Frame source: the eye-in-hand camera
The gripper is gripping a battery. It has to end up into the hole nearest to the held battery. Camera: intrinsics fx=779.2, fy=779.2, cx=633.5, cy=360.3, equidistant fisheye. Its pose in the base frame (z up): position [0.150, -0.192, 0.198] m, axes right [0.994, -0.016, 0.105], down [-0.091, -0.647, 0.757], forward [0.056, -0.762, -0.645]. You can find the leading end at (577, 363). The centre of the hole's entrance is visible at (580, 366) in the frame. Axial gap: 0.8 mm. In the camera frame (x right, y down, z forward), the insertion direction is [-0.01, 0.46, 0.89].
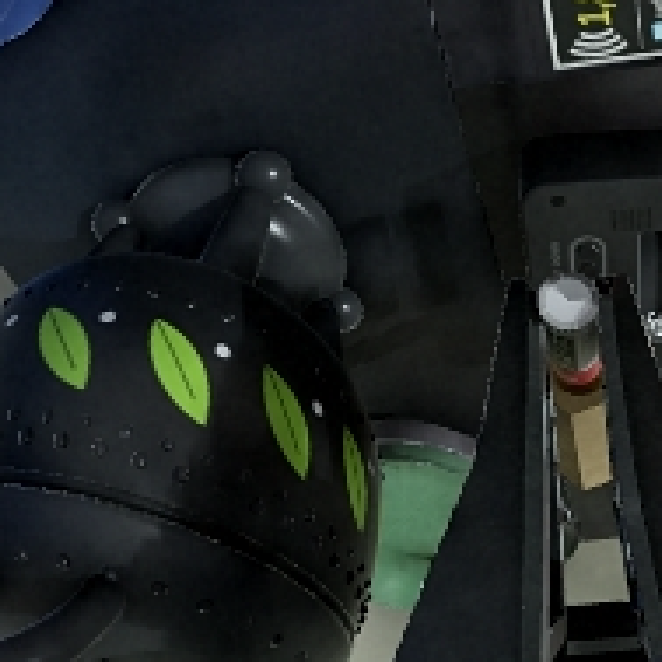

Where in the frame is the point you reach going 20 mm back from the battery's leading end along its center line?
(574, 339)
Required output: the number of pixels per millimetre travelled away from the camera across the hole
4.1
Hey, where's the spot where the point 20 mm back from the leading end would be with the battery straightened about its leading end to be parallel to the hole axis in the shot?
(572, 316)
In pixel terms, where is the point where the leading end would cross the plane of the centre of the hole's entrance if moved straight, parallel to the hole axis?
(578, 365)
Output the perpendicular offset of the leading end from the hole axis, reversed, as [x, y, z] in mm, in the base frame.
[0.5, -0.1, 0.3]
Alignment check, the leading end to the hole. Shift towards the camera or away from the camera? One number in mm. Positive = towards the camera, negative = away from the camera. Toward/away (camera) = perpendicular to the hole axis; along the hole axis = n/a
0.3
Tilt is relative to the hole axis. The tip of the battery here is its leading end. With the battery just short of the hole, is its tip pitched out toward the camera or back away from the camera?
Back away from the camera
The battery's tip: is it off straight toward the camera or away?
Away, by 14°.
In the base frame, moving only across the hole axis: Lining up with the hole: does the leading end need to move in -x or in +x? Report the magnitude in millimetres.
0.5 mm +x
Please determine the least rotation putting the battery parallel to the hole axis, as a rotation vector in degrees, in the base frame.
[-14, 0, 0]
